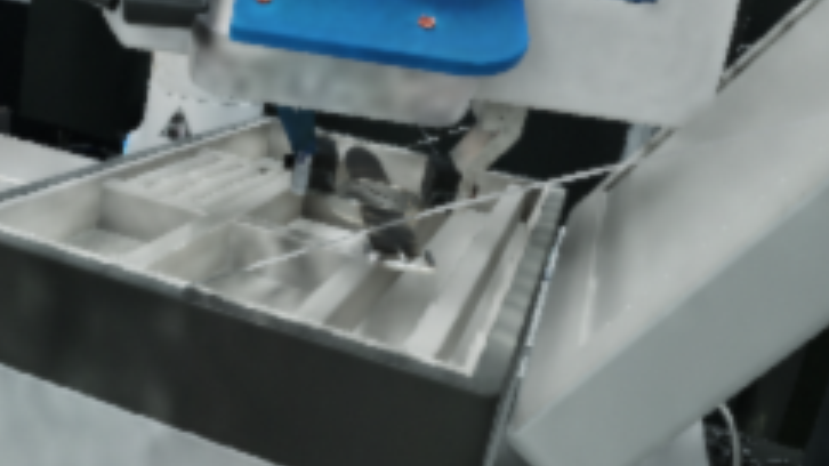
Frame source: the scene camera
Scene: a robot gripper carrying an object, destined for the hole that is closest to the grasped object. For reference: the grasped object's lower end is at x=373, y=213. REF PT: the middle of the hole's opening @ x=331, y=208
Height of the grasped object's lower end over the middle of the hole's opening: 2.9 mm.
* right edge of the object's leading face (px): x=419, y=222
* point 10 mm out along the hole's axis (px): x=336, y=183
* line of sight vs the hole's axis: 74 deg
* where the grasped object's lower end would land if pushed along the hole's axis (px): x=371, y=221
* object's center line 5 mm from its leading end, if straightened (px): x=375, y=200

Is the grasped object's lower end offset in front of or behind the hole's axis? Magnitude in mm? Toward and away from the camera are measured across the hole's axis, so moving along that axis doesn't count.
Hard to tell from this view: somewhere between 17.0 mm in front and 2.0 mm behind. A closer look or another angle would help.

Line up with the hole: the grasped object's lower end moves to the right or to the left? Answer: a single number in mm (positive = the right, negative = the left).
-15.3
